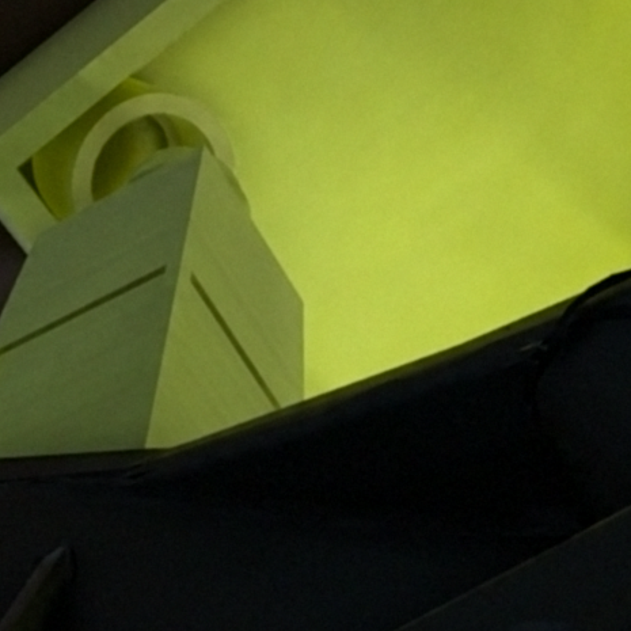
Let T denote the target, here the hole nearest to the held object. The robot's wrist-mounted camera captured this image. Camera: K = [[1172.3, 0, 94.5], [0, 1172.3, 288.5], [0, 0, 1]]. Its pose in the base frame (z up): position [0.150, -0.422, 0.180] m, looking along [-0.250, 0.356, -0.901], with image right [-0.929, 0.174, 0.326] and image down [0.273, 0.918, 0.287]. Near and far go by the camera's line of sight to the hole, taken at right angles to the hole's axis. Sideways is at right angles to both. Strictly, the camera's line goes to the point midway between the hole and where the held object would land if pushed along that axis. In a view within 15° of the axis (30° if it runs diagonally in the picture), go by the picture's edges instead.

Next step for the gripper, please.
Swing the held object's tail end 23 degrees toward the top of the picture and 19 degrees further from the camera, pivoting on its leading end. Then slide it straight in.
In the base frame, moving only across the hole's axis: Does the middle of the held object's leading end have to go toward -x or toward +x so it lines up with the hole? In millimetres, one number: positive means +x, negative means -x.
0
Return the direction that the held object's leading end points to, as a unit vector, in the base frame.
[-0.49, -0.10, -0.87]
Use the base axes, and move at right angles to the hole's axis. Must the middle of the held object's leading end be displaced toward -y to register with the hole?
yes
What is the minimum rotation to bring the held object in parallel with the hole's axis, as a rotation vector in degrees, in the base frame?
[6, -29, 0]
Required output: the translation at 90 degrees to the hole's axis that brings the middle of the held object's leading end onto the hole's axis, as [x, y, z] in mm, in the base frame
[0.0, -0.8, 0.0]
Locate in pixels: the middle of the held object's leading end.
(183, 200)
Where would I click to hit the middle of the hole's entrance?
(155, 181)
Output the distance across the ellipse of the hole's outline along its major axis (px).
137 px
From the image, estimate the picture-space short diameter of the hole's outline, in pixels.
122 px
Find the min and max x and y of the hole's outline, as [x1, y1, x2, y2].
[91, 112, 217, 247]
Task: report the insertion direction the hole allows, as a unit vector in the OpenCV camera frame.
[-0.33, -0.29, 0.90]
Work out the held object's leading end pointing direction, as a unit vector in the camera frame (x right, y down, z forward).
[0.15, -0.47, 0.87]
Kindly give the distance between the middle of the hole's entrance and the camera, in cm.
21.4 cm
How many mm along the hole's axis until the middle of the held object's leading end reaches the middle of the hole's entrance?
13 mm
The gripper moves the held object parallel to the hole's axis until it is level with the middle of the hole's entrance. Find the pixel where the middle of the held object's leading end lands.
(156, 185)
